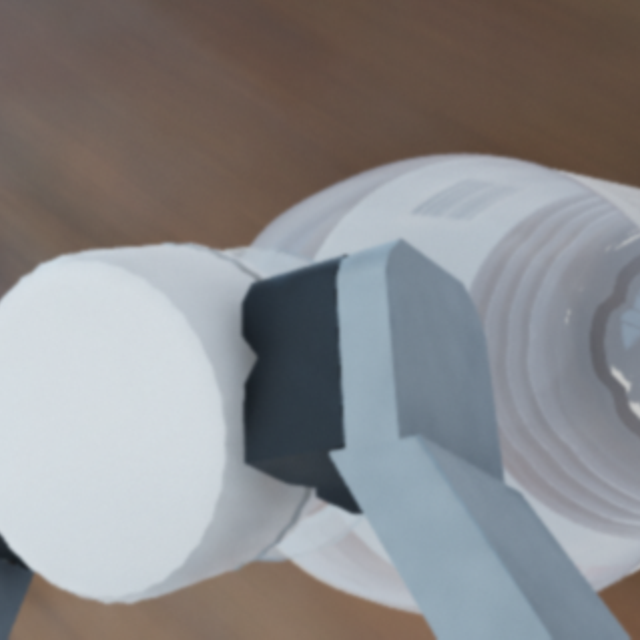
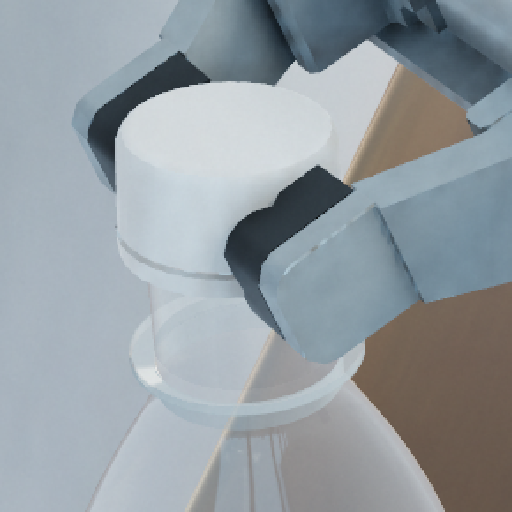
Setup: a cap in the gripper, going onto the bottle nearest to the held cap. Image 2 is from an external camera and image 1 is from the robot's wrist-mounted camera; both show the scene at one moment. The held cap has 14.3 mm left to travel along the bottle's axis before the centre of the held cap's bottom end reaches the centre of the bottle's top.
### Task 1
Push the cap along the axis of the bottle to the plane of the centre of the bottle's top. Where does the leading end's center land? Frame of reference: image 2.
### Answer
(237, 332)
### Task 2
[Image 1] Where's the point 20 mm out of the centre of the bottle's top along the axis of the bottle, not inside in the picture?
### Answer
(141, 412)
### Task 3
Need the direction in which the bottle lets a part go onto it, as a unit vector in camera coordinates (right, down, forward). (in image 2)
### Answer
[0.07, 0.85, 0.52]
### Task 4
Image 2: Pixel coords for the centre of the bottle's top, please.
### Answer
(246, 339)
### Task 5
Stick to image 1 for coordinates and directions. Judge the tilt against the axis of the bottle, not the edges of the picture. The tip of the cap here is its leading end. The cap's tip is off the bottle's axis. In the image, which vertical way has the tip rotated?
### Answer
Up
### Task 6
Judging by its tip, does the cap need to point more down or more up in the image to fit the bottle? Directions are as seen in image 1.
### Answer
down
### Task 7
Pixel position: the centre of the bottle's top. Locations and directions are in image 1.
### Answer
(250, 400)
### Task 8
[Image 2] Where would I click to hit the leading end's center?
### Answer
(230, 244)
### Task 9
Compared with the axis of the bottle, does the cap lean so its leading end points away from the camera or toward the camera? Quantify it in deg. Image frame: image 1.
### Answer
1 degree away
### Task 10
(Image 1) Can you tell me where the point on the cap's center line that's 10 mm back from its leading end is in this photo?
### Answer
(137, 414)
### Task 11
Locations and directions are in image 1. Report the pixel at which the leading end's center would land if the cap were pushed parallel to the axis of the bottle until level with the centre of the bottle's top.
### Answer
(269, 394)
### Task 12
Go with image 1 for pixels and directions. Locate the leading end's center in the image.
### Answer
(194, 402)
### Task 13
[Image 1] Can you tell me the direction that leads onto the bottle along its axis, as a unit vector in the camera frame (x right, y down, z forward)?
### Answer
[0.61, 0.14, 0.78]
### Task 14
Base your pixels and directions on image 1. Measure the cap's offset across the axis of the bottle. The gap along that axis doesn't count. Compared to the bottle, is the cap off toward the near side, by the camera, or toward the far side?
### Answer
Toward the near side, 2.5 mm.
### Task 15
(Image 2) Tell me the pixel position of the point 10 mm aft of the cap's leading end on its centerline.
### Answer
(228, 180)
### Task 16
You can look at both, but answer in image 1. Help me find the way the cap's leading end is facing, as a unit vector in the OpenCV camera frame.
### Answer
[0.59, 0.09, 0.80]
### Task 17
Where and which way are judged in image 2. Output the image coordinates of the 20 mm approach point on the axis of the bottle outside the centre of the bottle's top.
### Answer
(236, 216)
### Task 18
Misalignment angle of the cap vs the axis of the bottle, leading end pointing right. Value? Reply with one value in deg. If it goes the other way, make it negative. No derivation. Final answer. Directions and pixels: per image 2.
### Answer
-3
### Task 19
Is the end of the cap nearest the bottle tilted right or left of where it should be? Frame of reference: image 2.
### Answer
left
